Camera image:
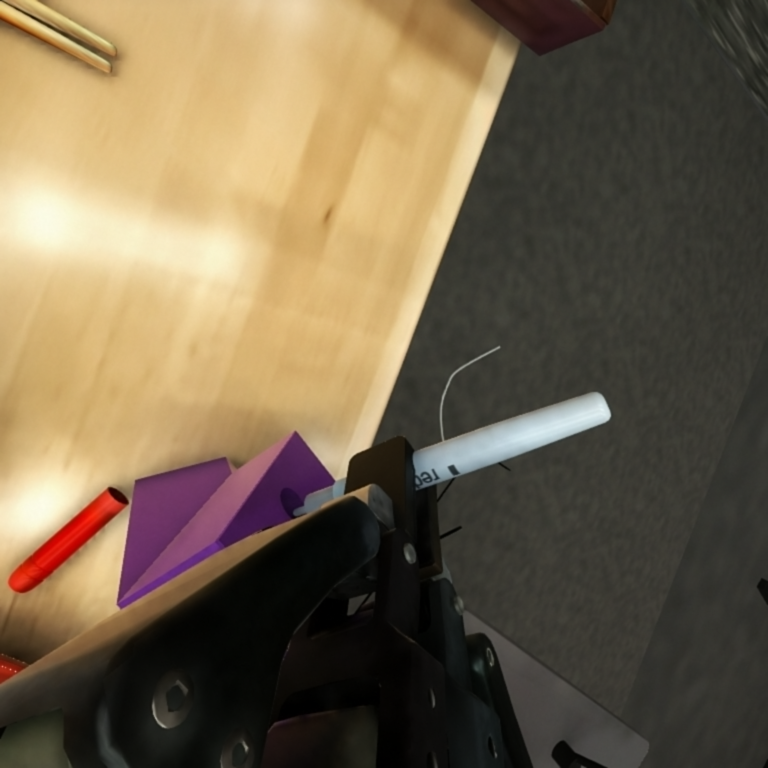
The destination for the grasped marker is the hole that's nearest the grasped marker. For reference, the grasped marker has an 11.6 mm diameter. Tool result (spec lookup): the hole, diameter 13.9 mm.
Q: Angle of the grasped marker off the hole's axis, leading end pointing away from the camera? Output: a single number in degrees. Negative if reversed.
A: +11
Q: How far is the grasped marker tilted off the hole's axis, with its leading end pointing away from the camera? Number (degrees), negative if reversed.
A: +11
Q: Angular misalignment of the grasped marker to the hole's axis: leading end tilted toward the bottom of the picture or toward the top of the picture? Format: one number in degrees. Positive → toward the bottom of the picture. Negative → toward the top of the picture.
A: -10
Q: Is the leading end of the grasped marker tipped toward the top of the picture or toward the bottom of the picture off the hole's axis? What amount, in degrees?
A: 10° up
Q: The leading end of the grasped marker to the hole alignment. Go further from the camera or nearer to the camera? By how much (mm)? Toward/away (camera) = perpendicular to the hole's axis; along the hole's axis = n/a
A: 2.9 mm further
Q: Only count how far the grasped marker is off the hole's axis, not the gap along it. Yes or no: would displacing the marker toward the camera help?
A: No
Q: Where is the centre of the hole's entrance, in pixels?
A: (293, 504)
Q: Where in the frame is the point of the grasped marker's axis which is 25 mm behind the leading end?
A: (349, 494)
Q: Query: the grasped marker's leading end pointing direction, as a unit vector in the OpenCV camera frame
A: [-0.83, 0.38, 0.40]
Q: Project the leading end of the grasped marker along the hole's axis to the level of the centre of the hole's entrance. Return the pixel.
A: (293, 513)
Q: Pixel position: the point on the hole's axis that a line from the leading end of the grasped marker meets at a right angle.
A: (293, 504)
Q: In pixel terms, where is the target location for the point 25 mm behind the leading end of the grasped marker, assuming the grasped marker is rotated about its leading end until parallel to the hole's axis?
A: (348, 479)
